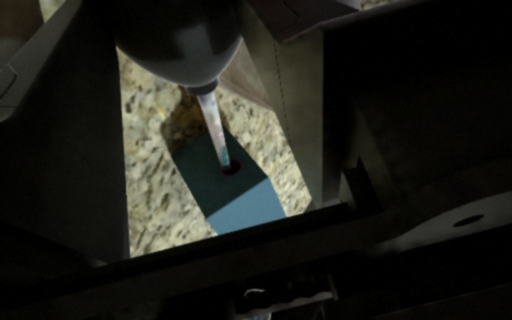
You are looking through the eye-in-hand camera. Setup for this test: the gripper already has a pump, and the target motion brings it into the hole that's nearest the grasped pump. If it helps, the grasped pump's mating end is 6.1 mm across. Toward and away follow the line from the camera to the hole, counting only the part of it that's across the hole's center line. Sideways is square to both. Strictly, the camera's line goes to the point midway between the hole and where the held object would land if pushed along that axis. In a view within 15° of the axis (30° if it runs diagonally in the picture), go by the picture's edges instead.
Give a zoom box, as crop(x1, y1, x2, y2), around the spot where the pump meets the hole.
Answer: crop(180, 130, 280, 230)
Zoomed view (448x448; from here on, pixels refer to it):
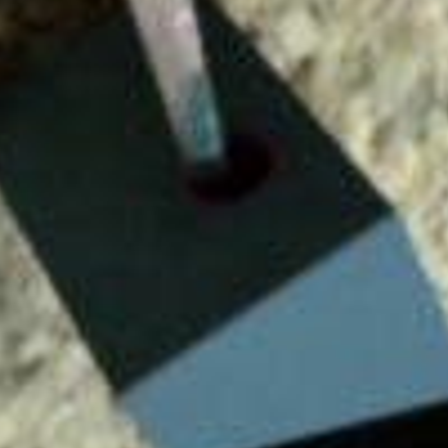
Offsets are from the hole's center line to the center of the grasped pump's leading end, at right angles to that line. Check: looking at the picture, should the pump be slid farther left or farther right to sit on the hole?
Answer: Farther right
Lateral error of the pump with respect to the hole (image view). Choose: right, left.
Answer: Left
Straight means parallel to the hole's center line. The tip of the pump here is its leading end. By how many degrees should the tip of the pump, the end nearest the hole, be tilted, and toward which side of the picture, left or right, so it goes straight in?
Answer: 9° to the right
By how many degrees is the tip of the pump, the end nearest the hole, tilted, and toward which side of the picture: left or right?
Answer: 9° to the left
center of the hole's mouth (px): [230, 168]
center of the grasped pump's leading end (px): [209, 171]
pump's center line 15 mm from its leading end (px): [183, 88]
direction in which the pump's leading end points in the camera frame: [0.12, 0.64, 0.75]
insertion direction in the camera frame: [0.30, 0.64, 0.71]
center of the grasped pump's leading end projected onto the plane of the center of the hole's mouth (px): [211, 176]
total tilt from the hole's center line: 10 degrees
